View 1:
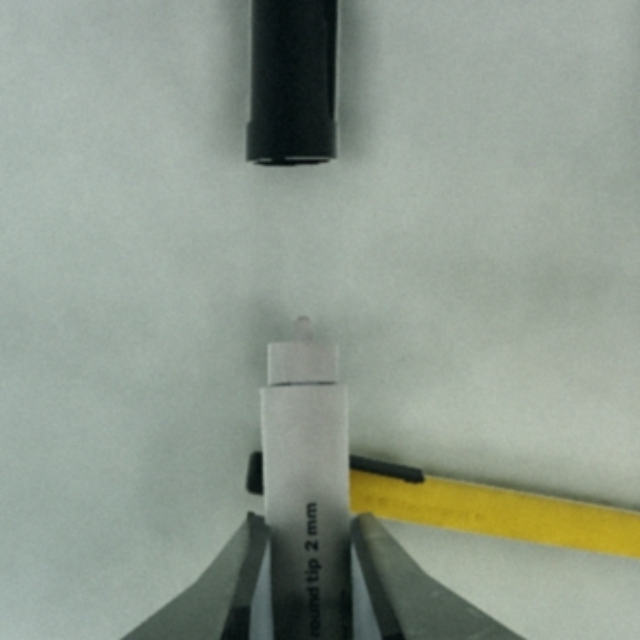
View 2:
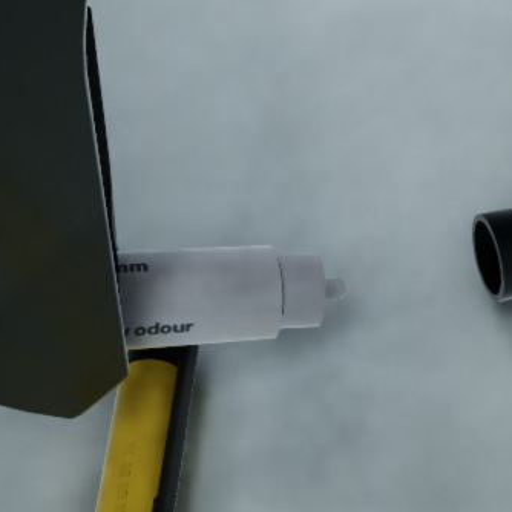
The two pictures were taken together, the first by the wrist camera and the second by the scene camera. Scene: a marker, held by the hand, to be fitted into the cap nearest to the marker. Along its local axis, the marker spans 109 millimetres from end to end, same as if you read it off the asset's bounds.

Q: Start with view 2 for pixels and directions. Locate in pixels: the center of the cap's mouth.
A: [487, 258]
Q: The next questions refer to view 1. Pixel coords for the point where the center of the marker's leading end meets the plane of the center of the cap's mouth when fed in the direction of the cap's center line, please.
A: [300, 160]
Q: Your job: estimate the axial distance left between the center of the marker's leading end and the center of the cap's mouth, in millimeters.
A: 27 mm
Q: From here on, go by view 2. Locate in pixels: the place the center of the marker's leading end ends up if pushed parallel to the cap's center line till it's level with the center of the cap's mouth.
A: [490, 254]
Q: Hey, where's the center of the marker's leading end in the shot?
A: [346, 288]
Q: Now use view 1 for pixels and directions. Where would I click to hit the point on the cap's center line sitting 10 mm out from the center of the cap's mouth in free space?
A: [292, 220]
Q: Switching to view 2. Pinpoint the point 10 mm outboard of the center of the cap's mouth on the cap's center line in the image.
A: [435, 269]
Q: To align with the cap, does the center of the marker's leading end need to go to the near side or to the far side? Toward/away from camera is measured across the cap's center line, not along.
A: Far side
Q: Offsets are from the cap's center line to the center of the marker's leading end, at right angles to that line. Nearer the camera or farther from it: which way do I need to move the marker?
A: Farther from it.
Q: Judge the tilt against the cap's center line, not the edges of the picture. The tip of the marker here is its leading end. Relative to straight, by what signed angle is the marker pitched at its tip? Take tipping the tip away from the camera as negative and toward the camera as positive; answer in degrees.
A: -11°
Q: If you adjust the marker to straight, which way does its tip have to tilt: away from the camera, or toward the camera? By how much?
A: Toward the camera, 11 degrees
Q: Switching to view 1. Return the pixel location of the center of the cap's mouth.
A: [291, 162]
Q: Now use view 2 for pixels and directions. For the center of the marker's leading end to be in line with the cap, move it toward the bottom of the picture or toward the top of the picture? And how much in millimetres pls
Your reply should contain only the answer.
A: 0 mm
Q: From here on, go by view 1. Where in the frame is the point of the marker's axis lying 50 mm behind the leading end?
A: [311, 589]
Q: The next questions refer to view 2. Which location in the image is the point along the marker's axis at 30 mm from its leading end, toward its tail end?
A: [167, 299]
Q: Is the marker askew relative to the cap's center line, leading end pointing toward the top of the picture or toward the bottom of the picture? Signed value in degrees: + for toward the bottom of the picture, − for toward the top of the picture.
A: 9
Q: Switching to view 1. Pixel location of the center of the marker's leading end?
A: [303, 315]
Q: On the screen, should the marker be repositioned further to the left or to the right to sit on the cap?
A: It should be repositioned further to the left.
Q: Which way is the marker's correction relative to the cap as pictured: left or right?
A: Left
